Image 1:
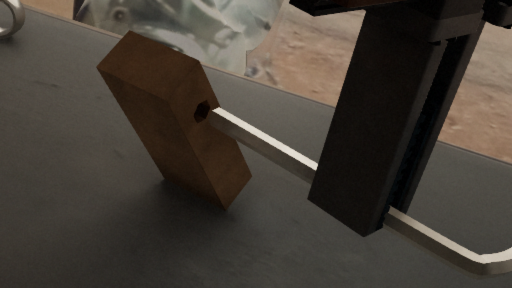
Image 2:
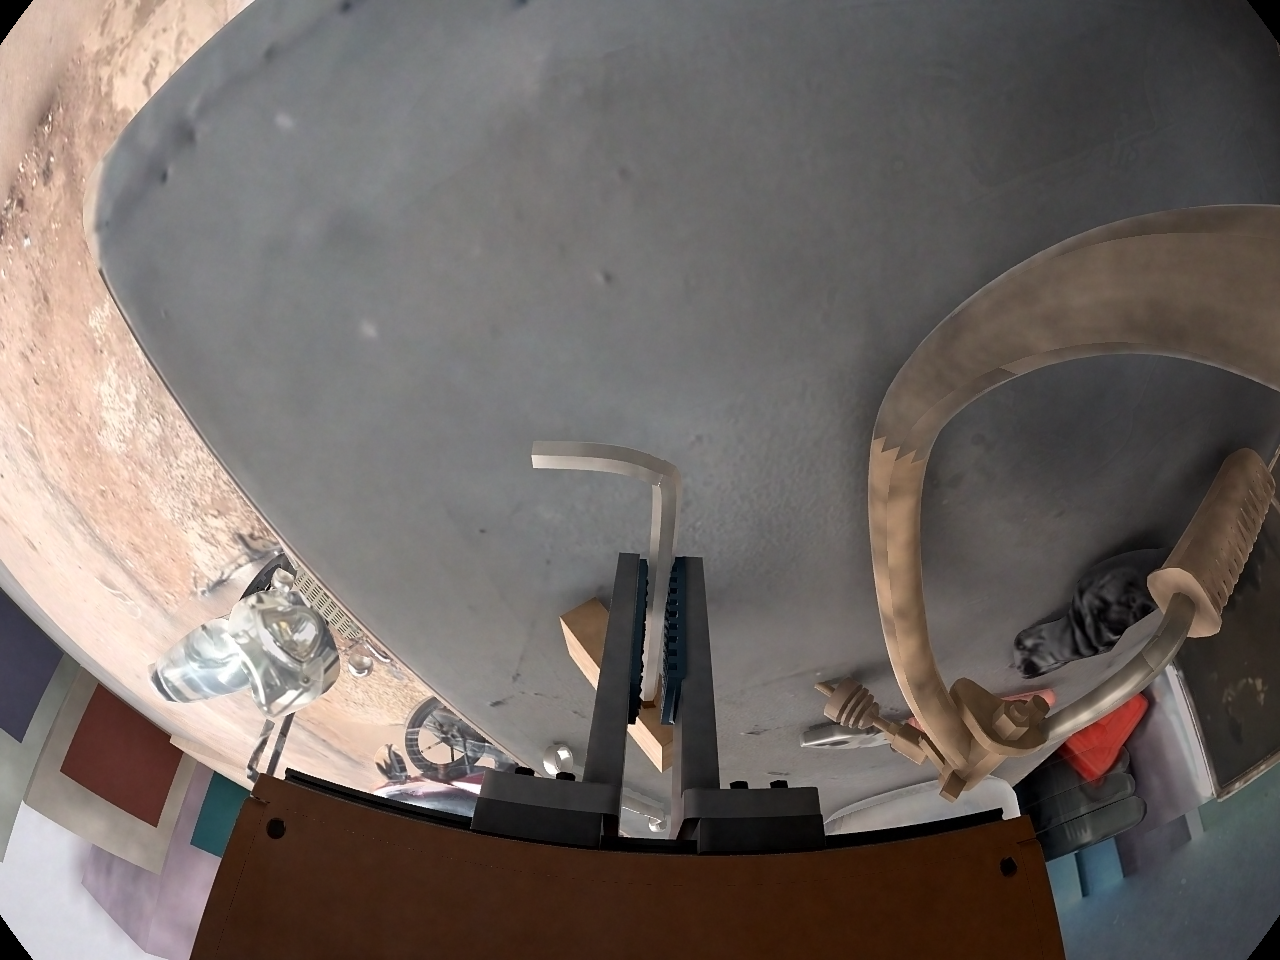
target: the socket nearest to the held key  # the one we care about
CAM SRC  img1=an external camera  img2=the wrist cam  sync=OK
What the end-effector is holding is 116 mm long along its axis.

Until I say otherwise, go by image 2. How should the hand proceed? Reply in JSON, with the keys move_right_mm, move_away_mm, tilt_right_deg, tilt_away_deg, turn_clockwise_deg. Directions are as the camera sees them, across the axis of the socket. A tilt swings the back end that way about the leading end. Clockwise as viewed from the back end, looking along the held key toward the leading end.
{"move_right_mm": 0.5, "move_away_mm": 0.3, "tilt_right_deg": -4, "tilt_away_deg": -3, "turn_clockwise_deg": 0}
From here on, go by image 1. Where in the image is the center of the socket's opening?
[202, 111]
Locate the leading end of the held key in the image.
[215, 116]
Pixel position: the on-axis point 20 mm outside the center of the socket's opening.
[244, 131]
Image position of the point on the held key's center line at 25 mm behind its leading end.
[266, 146]
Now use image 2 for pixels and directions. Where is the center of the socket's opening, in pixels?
[648, 699]
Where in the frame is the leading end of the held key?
[647, 693]
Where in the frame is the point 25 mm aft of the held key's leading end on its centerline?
[650, 660]
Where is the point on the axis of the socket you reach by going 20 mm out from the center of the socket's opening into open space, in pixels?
[648, 676]
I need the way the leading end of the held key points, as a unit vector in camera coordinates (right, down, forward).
[-0.03, 0.78, 0.63]
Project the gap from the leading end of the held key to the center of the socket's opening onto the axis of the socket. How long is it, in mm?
5.7 mm
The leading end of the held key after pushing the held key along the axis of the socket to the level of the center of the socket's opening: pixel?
[647, 699]
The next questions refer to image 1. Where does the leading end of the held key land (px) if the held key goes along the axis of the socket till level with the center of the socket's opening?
[203, 110]
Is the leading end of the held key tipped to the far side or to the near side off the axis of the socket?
far side
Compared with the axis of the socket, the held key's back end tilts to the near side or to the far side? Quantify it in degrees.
1.7° to the near side
